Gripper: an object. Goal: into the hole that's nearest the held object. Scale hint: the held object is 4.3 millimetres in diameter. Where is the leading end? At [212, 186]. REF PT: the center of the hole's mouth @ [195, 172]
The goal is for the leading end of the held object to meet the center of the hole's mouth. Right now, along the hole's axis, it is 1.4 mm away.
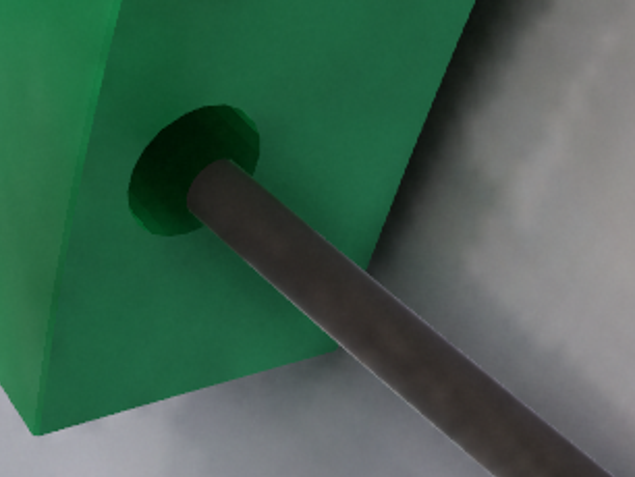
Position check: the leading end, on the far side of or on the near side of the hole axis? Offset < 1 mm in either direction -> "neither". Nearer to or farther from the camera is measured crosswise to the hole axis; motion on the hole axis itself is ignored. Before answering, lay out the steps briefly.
Leading end at [212, 186], hole at [195, 172]
Gap along the axis ≈ 1.4 mm
Pushed straight in, it lands at [201, 175]
Its miss has a component of 6.9 px to the far side
Scale that way ≈ 9.95 px/mm
Offset = 6.9 / 9.95 = 0.7 mm
=> neither

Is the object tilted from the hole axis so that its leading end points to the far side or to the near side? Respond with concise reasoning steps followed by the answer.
If it were straight, the object would be seen about 49° from end-on
It's seen about 55° from end-on
Its rear end leans 55 - 49 = 6° to the far side, so its leading end points to the near side
=> near side

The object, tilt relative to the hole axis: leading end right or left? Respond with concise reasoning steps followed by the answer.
Leading end at [212, 186]
20 mm back along its center line: [426, 370]
If it were straight, that would be at [396, 380]
The difference has a component of 29.1 px right
At about 17.31 px/mm, that's 29.1 / 17.31 = 1.7 mm
Its rear end leans asin(1.7 / 20) = 5° that way, so its leading end points left
=> left

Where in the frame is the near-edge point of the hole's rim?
[158, 132]
